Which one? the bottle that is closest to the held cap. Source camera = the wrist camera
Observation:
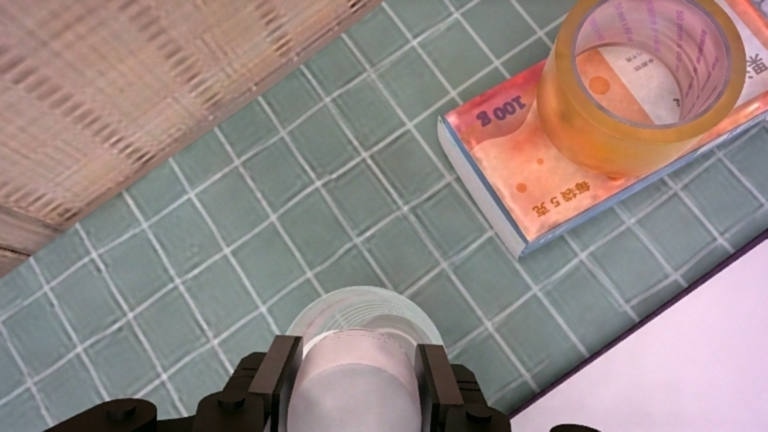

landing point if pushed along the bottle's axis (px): [359, 382]
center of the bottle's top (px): [339, 378]
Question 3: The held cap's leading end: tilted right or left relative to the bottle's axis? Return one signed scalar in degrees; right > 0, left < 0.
-4
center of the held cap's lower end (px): [356, 383]
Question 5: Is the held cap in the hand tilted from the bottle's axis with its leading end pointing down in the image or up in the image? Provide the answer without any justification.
up
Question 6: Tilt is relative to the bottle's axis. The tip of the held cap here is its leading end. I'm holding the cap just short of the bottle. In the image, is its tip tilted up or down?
Up
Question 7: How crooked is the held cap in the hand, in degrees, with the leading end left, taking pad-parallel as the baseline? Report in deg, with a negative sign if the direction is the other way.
0
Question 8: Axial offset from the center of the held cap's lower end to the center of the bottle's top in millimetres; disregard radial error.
Unclear when looking along the axis: probably 1 to 19 mm. A look from the side would settle it.
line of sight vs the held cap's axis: 26 degrees
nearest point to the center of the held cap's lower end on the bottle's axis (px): [335, 379]
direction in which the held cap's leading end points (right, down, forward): [-0.02, -0.18, 0.98]
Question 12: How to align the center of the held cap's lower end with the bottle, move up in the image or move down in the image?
up
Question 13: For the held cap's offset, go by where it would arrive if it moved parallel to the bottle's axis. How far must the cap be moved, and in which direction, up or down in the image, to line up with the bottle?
1 mm up
